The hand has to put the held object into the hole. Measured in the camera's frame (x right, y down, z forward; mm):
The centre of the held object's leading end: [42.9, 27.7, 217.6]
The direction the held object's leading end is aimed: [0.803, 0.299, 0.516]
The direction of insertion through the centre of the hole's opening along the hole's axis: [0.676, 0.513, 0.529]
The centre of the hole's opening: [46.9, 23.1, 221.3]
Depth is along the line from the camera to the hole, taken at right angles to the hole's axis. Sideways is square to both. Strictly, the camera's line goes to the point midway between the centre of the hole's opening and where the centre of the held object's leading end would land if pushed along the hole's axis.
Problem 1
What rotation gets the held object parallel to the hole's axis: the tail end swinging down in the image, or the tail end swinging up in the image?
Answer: up
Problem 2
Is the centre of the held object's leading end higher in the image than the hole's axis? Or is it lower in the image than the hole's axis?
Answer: lower
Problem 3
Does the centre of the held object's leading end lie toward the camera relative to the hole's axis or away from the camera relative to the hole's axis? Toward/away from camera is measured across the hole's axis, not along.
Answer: toward
